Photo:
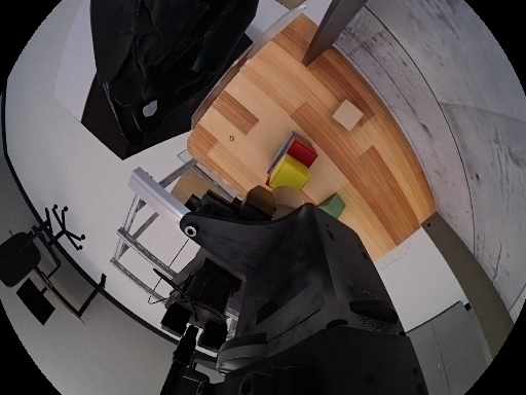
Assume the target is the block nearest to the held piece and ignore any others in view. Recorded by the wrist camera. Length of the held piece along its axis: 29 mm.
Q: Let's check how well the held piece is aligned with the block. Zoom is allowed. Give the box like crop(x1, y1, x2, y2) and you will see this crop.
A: crop(230, 130, 340, 240)
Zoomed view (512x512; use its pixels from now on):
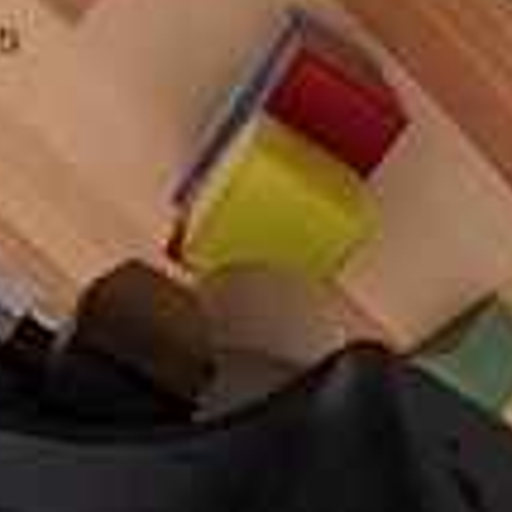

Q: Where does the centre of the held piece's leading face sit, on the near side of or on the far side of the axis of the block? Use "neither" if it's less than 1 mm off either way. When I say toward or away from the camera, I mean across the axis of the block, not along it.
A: Far side

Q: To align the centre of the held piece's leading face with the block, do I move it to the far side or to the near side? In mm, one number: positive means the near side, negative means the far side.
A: 2.7
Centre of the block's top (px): (275, 242)
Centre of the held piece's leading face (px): (254, 336)
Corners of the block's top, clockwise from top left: (253, 146), (376, 224), (294, 331), (176, 261)
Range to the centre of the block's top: 18.0 cm
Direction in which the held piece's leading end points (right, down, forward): [0.13, -0.47, 0.87]
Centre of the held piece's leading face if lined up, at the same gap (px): (270, 324)
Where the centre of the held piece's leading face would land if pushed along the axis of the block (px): (262, 253)
